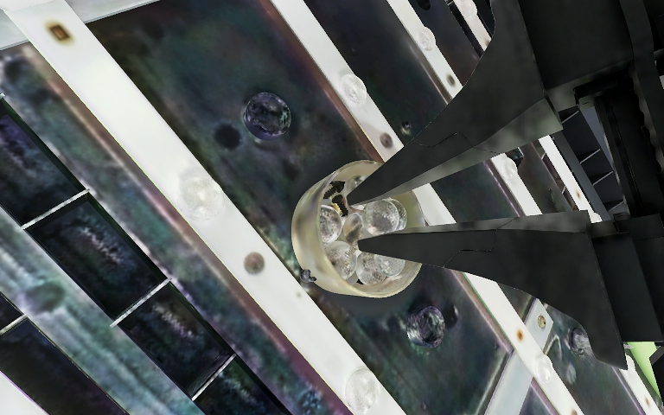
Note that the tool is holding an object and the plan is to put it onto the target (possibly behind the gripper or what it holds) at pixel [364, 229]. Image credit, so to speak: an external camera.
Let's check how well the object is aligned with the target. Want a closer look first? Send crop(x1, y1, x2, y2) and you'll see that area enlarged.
crop(330, 160, 430, 260)
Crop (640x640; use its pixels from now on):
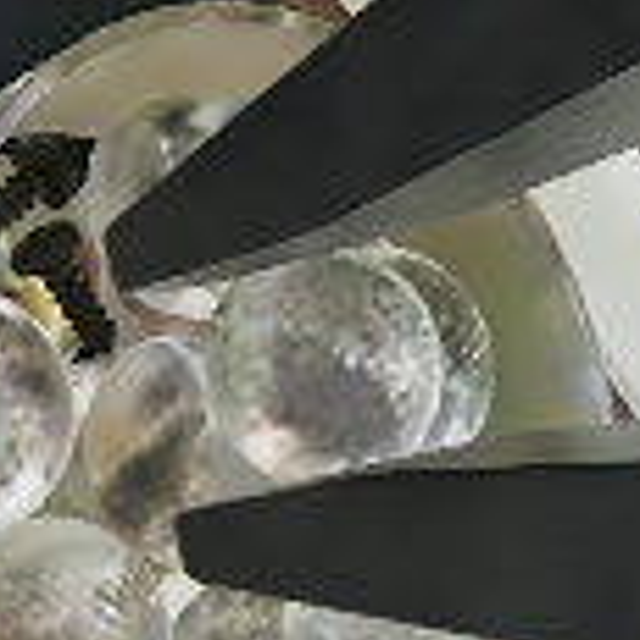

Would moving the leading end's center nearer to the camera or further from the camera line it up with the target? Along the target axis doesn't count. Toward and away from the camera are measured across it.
Nearer

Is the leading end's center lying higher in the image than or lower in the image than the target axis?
Higher

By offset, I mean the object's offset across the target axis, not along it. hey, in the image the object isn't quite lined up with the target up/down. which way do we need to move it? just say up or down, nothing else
down

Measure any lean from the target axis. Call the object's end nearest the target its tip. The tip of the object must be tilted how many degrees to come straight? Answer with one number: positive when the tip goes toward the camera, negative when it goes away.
+17°

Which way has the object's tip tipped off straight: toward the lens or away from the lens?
Away from the lens, by 17°.
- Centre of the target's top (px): (218, 444)
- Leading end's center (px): (318, 368)
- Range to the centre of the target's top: 14.8 cm
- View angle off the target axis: 38 deg
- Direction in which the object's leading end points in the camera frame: [-0.25, 0.15, 0.96]
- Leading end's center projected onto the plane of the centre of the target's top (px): (238, 390)
